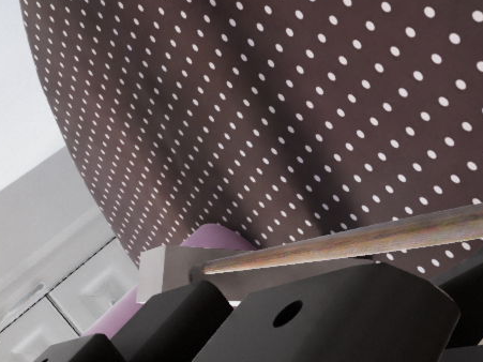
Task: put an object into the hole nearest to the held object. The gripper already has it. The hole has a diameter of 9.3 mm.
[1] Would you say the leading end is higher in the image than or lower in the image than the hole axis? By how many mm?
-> Higher, 2.4 mm
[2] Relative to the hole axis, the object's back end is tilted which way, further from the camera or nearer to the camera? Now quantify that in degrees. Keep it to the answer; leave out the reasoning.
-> Further, 3°
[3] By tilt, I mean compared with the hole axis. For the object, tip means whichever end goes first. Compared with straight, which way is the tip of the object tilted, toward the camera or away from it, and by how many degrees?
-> Toward the camera, 3°
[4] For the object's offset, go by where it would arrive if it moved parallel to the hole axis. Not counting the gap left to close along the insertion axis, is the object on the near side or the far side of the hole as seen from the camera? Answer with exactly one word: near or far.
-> far
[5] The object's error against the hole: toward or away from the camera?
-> Away
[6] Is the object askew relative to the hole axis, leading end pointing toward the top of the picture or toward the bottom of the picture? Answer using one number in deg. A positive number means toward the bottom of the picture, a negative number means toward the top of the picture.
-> -1
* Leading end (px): (206, 267)
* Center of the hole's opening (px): (199, 275)
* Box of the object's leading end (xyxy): [201, 261, 211, 274]
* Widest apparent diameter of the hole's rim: 24 px
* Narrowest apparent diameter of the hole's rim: 22 px
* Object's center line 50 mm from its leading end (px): (270, 256)
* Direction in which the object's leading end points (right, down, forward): [-0.58, 0.31, 0.76]
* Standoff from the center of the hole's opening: 3.9 mm
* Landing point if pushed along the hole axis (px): (202, 268)
